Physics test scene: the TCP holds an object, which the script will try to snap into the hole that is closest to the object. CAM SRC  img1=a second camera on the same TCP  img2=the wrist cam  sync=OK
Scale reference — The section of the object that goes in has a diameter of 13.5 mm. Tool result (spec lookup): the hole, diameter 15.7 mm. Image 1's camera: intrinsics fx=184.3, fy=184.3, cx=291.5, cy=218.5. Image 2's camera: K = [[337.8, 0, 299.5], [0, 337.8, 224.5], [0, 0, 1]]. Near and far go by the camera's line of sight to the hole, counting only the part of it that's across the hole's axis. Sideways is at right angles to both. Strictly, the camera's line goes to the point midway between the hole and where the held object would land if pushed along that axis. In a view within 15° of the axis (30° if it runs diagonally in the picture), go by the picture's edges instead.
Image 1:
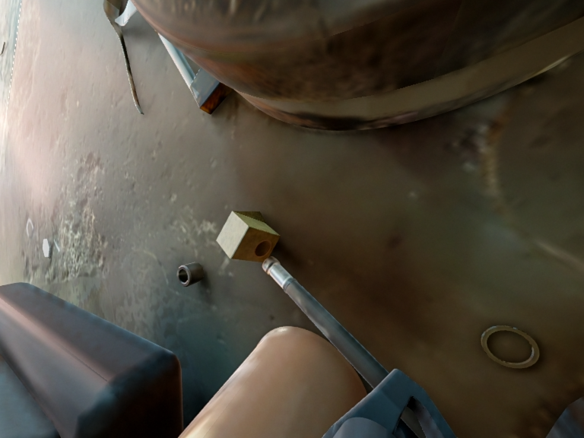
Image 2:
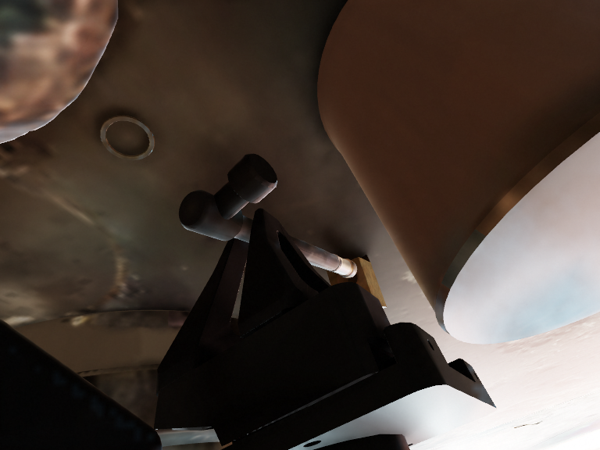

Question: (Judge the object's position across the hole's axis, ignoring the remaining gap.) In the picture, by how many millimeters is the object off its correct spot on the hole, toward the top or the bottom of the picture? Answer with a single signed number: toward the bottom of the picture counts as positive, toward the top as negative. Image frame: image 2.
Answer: -7 mm
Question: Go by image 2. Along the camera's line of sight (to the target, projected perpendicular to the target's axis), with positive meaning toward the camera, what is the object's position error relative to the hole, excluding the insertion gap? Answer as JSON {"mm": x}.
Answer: {"mm": 3}
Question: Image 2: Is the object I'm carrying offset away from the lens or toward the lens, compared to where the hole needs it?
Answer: It's offset toward the lens.
